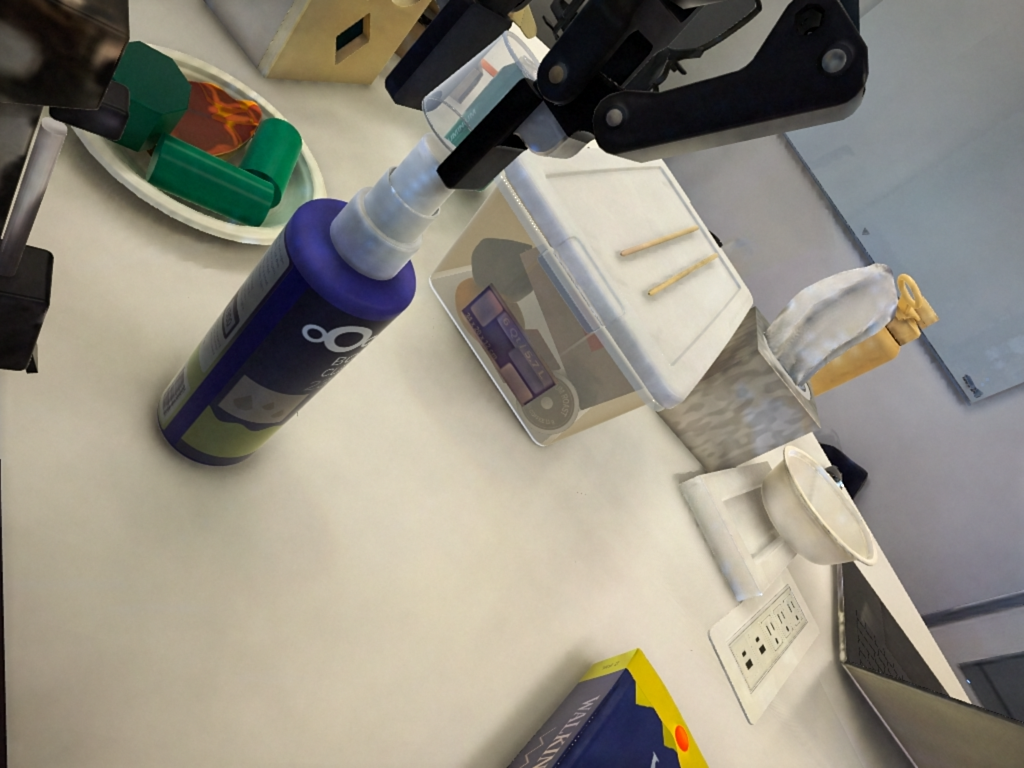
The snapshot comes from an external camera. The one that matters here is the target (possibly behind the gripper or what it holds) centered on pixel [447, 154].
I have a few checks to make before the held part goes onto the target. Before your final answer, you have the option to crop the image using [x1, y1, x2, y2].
[380, 20, 560, 200]
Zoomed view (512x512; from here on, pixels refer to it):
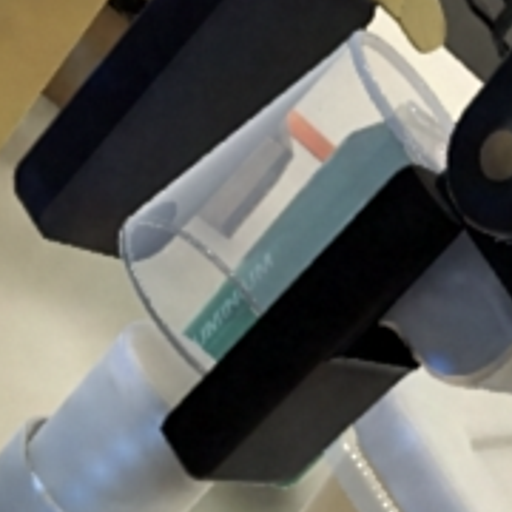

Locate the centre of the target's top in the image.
(192, 381)

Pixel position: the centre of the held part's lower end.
(209, 319)

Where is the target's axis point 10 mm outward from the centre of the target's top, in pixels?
(251, 315)

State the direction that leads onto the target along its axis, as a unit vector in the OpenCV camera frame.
[-0.68, 0.48, 0.56]

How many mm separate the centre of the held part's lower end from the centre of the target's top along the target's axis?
3 mm

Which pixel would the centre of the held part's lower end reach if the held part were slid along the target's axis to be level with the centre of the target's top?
(189, 342)

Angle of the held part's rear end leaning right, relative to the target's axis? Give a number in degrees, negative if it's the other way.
4

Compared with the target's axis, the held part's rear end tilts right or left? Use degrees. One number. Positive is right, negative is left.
4

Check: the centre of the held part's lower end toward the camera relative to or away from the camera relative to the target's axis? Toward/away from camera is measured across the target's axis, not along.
away

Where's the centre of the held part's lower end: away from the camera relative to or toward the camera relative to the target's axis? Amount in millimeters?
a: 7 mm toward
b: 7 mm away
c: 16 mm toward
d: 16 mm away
b
